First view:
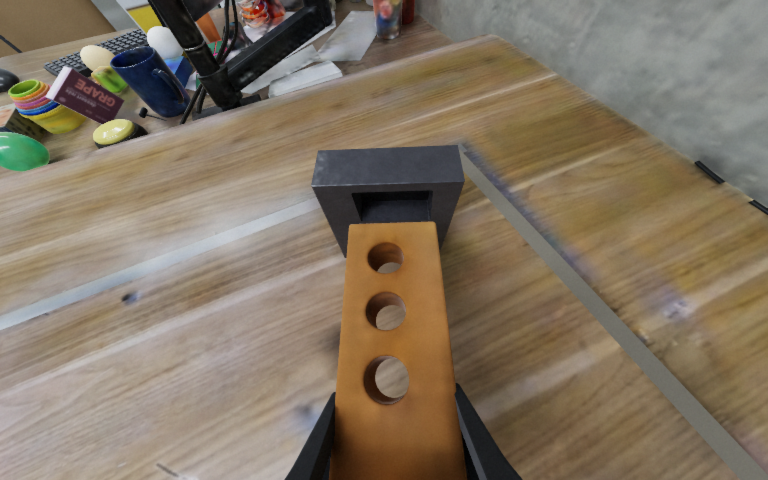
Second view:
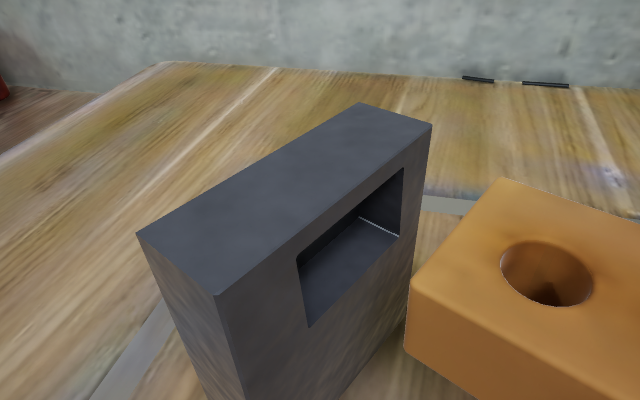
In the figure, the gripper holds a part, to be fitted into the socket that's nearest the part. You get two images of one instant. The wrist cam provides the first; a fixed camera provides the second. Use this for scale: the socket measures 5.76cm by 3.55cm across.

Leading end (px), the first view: (394, 234)
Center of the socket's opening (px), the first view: (393, 207)
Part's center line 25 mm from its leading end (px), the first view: (394, 272)
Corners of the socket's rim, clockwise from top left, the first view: (351, 192), (436, 190), (430, 219), (358, 221)
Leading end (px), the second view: (451, 258)
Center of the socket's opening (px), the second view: (358, 244)
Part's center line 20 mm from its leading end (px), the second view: (525, 295)
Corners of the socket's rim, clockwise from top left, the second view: (295, 256), (407, 163), (399, 237), (304, 333)
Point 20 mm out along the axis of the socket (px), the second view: (410, 272)
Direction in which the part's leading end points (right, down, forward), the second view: [-0.76, -0.38, 0.53]
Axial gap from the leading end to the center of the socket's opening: 0.031 m
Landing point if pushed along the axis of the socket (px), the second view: (359, 213)
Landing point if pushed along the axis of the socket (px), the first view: (393, 195)
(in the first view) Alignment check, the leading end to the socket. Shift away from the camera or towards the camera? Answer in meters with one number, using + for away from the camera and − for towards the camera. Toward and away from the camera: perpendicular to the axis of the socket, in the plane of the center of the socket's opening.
0.013
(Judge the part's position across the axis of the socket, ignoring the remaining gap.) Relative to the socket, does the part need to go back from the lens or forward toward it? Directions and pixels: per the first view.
Back from the lens, 13 mm.
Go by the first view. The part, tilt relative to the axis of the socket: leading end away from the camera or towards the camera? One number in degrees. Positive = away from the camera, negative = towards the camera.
-0.7
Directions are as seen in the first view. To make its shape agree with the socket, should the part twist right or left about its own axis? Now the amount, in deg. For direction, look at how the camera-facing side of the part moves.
1.1° right
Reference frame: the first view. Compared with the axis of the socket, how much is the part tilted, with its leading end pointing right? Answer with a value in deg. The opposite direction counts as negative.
0.2
